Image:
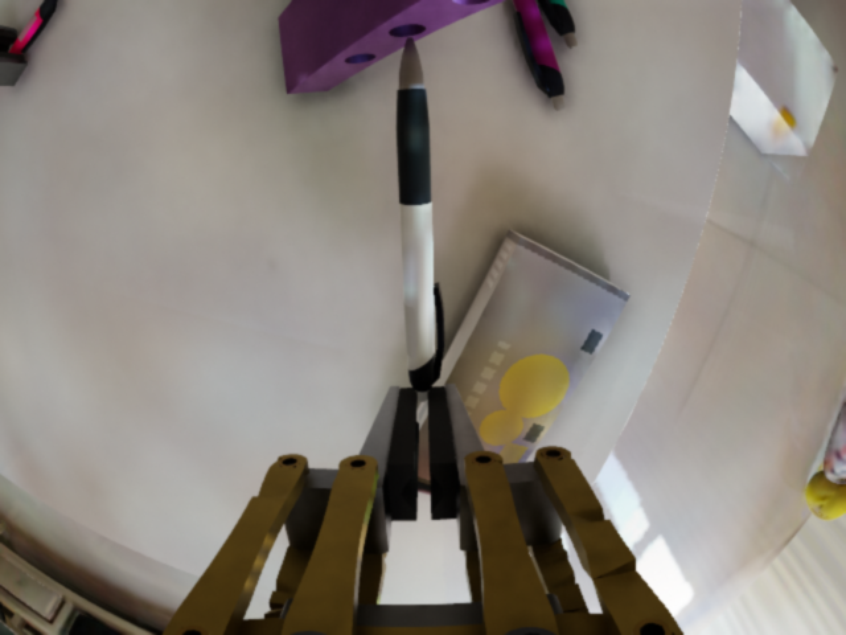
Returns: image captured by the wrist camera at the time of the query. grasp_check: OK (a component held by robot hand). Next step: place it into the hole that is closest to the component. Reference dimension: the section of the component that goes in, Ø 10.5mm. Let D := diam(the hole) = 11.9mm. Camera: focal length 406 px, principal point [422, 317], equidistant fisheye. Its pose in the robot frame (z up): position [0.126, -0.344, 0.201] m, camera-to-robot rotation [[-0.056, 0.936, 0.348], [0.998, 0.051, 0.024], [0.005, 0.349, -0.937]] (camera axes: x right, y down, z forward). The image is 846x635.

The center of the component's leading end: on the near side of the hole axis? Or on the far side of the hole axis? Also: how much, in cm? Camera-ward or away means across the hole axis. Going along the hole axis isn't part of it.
near side, 0.32 cm
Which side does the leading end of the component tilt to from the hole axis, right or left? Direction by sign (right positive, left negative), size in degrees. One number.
+6
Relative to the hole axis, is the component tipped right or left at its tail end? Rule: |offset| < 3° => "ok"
left
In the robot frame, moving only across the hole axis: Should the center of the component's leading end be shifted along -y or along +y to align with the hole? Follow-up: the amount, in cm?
-y, 0.04 cm
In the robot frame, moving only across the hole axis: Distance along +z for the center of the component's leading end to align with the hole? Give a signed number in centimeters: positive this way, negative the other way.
-0.32
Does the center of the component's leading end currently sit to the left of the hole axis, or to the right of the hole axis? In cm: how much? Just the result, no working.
right, 0.04 cm
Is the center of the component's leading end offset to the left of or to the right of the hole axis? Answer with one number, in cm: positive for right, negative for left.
+0.04
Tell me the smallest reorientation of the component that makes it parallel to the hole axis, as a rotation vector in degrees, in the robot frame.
[2, -8, 6]
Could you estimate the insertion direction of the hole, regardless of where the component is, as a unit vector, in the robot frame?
[-0.98, -0.19, 0.00]
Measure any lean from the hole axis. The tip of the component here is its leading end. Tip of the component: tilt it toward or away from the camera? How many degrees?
Away, 8°
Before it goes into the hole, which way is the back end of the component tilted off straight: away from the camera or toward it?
The back end is tilted 8° away from the camera.
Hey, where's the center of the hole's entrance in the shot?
[407, 30]
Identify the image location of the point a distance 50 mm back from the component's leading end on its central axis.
[414, 187]
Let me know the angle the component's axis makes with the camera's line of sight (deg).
79°
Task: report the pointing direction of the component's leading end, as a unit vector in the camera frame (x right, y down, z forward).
[-0.03, -0.88, -0.48]
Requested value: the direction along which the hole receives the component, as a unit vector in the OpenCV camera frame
[-0.13, -0.93, -0.35]
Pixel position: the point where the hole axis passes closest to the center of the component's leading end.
[408, 40]
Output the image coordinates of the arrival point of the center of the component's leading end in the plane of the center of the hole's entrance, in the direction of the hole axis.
[408, 27]
